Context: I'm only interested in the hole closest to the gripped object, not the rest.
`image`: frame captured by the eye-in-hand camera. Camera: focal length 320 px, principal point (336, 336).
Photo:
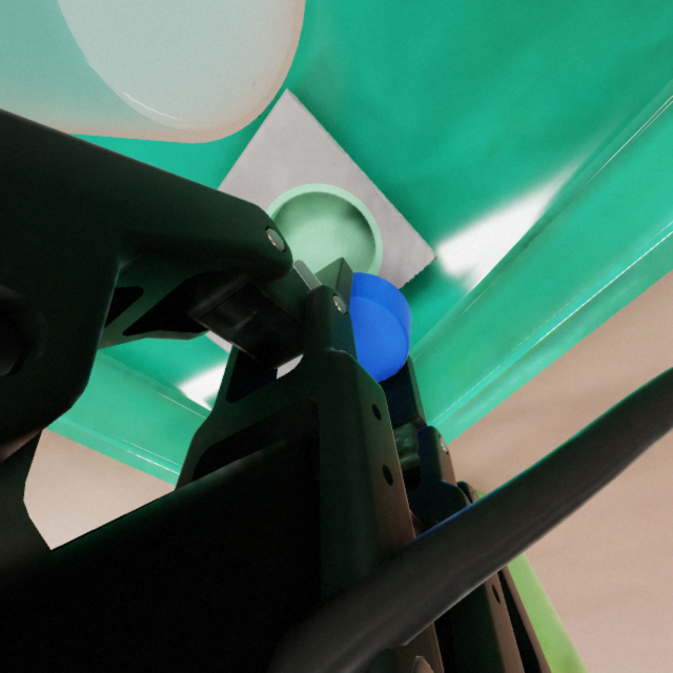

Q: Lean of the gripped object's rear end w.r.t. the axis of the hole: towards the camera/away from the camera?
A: away

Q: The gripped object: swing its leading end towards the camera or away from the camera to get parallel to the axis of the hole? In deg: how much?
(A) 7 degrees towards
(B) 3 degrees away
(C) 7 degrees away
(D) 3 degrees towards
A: C

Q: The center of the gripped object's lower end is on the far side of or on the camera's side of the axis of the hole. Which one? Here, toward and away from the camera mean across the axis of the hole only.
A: far side

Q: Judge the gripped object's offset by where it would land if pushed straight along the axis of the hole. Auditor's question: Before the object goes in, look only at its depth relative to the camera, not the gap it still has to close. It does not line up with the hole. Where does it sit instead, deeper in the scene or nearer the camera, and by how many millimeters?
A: Deeper in the scene, 20.3 mm

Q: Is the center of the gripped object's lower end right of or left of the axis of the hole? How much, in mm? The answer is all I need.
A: right, 19.7 mm
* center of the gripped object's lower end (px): (360, 319)
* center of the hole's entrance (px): (318, 253)
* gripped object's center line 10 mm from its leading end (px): (355, 333)
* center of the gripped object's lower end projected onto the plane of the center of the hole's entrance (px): (360, 313)
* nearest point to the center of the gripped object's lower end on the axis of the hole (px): (316, 257)
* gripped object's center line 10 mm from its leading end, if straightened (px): (360, 331)
